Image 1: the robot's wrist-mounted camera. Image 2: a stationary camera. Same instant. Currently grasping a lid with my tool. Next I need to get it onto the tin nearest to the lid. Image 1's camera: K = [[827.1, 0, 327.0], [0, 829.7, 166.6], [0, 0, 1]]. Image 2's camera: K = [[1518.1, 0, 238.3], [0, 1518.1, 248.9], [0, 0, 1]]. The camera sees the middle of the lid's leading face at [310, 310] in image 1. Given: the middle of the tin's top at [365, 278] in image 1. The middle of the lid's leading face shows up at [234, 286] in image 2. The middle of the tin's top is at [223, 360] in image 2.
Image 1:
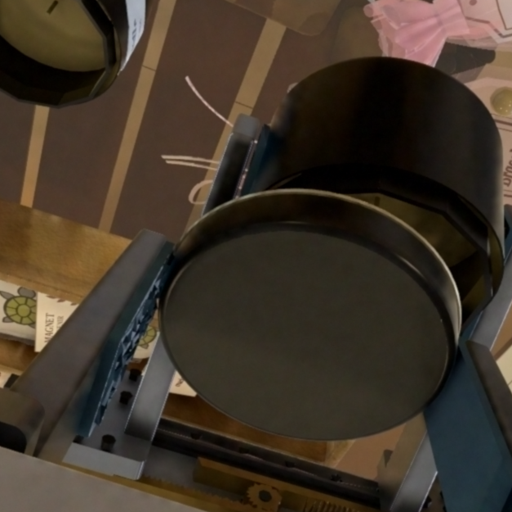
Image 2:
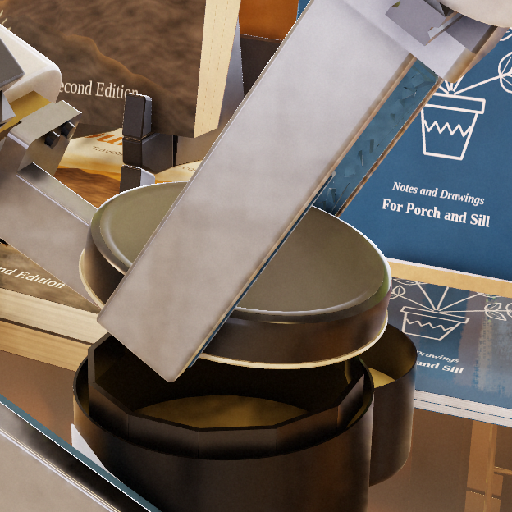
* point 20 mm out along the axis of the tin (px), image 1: [355, 348]
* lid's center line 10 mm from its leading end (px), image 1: [303, 342]
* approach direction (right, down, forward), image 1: [0.14, -0.67, 0.72]
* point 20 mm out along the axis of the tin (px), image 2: [224, 274]
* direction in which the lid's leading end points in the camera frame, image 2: [-0.18, 0.89, 0.43]
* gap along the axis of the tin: 1.20 cm
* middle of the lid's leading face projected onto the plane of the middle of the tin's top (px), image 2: [233, 336]
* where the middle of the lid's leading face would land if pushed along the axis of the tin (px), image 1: [318, 270]

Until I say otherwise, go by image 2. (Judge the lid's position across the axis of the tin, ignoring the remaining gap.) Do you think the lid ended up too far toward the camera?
No

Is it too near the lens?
No

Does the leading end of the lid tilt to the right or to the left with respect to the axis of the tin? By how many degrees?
left, 9°

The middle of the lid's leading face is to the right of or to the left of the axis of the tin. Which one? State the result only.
right

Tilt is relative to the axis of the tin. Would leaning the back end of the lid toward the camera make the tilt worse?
Yes

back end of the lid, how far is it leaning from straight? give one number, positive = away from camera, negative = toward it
-2°
